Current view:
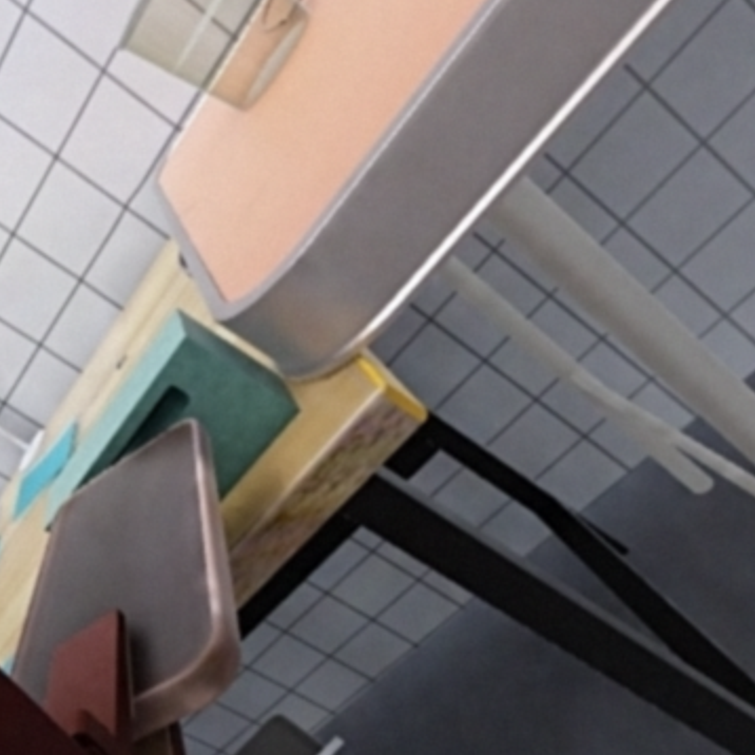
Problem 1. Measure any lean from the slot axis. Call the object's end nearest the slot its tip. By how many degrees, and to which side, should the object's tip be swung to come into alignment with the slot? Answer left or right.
4 degrees, left

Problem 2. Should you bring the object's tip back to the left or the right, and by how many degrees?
The left, 4°

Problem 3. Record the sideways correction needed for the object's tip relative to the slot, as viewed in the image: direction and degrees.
Left, 4°

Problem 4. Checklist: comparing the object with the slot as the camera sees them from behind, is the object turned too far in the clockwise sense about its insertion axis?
Yes

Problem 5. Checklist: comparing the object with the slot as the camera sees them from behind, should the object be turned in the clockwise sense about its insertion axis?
No

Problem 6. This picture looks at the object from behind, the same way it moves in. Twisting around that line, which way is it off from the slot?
Clockwise.

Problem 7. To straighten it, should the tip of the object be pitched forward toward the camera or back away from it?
The tip should be pitched forward toward the camera.

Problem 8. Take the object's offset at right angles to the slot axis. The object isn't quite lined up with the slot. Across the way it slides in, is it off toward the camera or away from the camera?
toward

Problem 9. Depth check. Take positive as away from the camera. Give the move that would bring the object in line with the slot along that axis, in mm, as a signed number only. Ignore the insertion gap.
+3.2

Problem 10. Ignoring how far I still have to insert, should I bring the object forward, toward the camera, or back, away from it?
I should bring it back.
